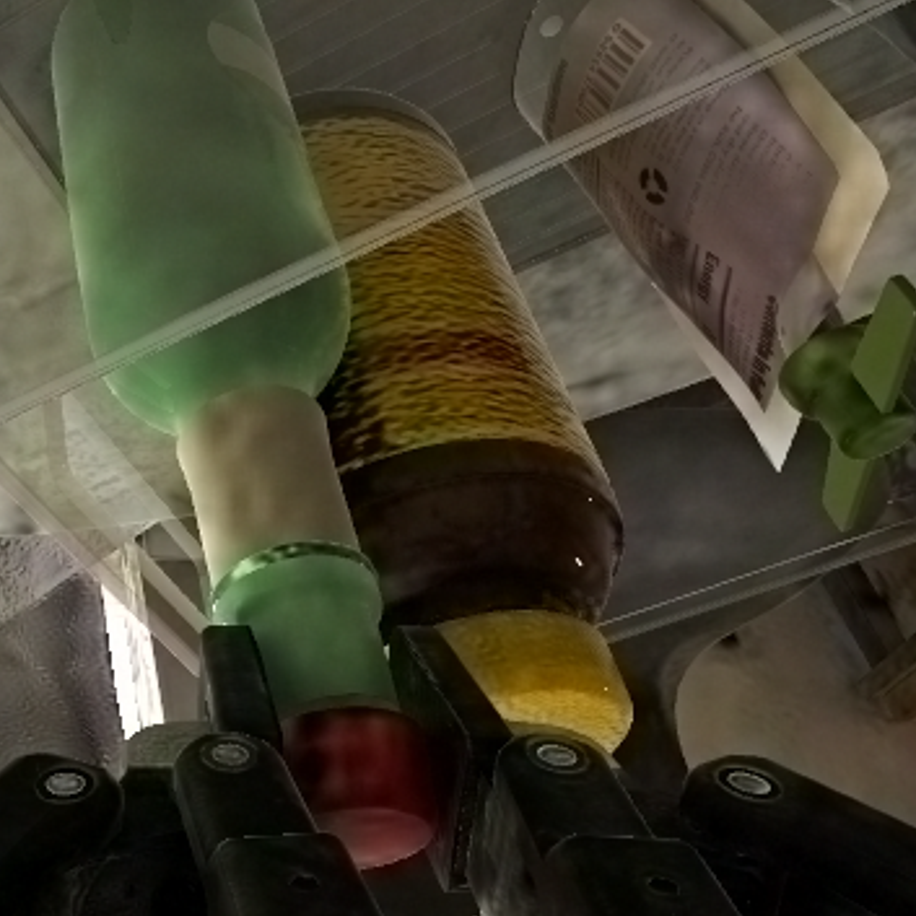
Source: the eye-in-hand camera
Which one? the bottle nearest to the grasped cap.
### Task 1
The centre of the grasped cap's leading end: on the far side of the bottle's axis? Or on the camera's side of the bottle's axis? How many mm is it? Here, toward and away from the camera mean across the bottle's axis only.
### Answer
camera's side, 7 mm
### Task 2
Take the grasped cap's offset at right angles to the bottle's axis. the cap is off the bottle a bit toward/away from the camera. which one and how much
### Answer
toward, 7 mm
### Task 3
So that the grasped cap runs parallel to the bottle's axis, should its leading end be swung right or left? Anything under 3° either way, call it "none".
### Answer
left
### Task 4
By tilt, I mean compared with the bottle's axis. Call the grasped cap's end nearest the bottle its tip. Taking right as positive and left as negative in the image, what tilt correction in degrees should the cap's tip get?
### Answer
-5°
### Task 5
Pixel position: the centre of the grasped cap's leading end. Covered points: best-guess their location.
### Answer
(335, 747)
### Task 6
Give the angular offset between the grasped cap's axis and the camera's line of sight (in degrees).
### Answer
64°
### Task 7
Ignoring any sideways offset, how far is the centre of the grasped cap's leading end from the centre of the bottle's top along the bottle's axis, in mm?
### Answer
6 mm
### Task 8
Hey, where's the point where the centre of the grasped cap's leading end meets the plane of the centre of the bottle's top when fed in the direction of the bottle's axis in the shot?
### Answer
(325, 710)
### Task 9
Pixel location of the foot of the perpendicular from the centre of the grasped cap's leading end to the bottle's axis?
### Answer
(336, 769)
